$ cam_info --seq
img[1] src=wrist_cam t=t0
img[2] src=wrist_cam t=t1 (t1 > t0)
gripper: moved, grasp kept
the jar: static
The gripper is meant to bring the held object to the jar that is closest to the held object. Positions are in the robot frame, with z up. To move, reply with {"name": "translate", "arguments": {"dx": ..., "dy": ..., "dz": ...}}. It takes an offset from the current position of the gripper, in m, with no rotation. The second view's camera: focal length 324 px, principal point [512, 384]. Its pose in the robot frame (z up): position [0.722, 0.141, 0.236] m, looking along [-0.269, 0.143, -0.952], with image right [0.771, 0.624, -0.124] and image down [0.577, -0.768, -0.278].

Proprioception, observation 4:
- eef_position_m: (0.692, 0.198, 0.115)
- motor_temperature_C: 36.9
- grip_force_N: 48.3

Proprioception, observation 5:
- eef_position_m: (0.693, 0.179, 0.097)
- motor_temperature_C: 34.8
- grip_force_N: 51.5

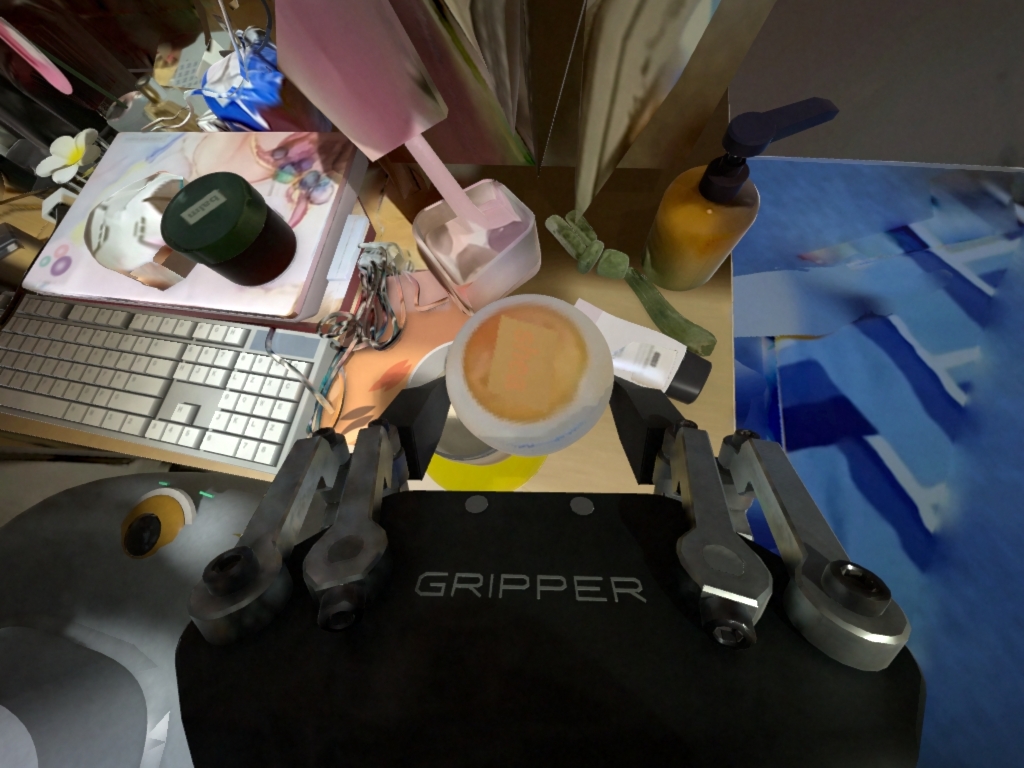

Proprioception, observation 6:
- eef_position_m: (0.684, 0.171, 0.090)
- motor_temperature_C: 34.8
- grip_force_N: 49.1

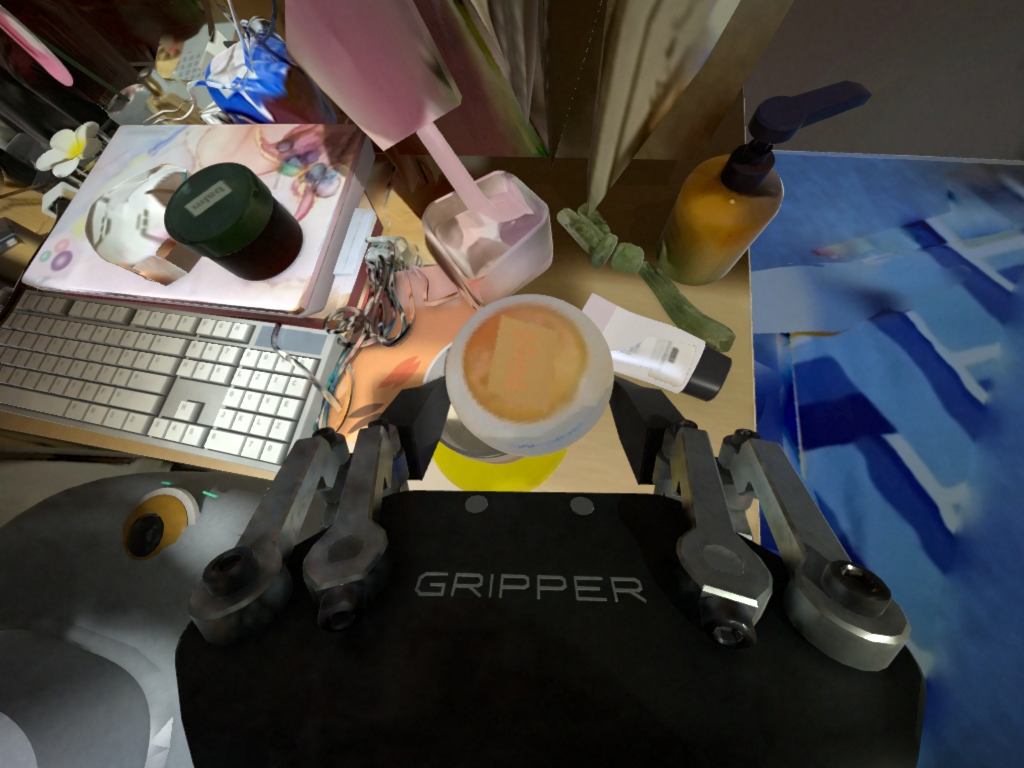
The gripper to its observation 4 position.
{"name": "translate", "arguments": {"dx": 0.008, "dy": 0.027, "dz": 0.025}}
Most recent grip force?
49.1 N
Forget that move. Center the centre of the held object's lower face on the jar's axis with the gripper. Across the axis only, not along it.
{"name": "translate", "arguments": {"dx": -0.016, "dy": -0.016, "dz": 0.000}}
